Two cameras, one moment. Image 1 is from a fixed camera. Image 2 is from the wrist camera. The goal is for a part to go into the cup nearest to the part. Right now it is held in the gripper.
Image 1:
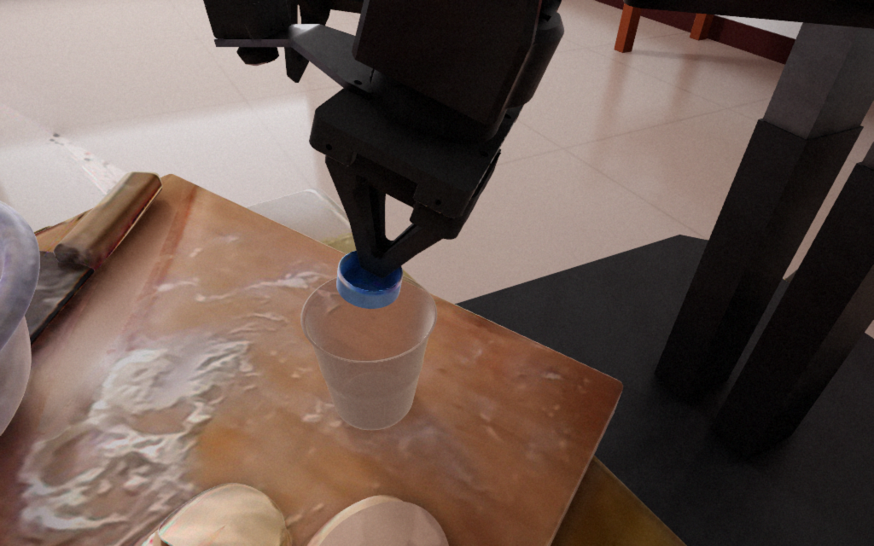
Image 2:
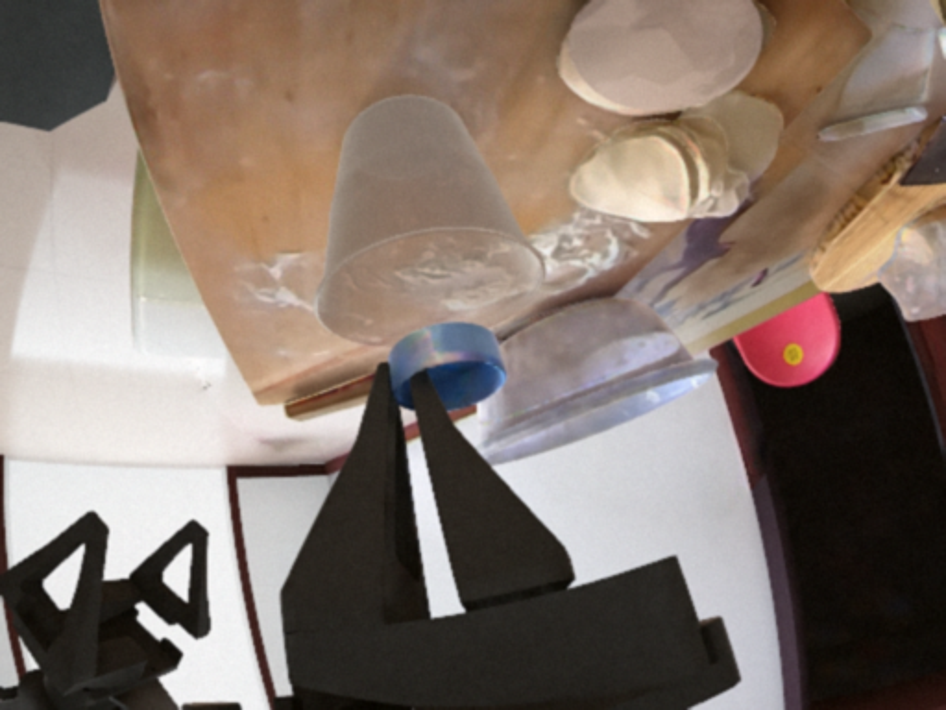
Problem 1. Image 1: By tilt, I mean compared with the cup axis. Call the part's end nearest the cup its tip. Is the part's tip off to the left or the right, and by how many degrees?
The left, 8°
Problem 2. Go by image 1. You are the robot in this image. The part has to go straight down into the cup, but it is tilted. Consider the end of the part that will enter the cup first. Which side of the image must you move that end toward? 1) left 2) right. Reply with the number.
2
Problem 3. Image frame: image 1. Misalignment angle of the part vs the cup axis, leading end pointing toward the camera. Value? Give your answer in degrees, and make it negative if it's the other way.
-4
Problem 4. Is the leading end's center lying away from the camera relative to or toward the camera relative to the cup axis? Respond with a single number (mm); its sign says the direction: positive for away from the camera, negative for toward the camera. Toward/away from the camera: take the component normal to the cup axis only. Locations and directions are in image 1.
-0.4
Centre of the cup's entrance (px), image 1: (369, 311)
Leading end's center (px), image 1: (368, 287)
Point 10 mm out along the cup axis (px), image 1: (369, 298)
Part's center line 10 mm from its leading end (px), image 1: (370, 273)
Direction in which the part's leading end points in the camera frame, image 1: [-0.18, 0.74, 0.65]
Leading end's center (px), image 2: (442, 351)
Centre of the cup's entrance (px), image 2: (431, 300)
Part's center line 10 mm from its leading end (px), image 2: (448, 381)
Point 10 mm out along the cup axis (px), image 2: (437, 328)
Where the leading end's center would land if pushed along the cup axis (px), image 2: (433, 299)
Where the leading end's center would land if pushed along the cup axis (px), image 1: (369, 312)
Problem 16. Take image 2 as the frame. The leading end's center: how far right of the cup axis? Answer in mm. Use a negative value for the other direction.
0.4
